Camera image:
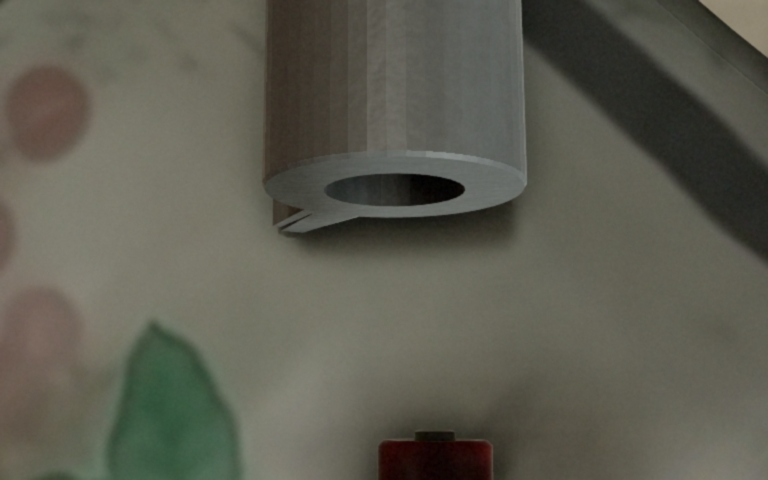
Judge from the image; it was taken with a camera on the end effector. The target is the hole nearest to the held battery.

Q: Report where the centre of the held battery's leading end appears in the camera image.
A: [434, 429]

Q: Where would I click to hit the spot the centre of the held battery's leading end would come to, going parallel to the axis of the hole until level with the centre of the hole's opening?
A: [431, 193]

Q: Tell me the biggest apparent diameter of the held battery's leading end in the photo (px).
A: 108

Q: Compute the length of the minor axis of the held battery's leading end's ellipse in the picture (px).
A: 3

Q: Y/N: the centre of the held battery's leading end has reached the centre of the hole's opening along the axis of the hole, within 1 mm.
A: no

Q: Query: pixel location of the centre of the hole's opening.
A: [394, 191]

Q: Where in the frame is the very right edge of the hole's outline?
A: [465, 190]

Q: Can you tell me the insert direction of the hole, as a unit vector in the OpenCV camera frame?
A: [0.00, -0.98, 0.18]

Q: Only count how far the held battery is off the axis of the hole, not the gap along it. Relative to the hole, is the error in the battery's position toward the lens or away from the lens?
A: Away from the lens

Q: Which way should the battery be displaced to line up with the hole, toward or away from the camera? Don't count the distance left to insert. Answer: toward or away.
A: toward

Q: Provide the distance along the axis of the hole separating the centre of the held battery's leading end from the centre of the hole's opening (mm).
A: 30

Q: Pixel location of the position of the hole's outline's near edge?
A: [392, 173]

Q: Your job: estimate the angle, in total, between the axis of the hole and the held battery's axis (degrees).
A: 0
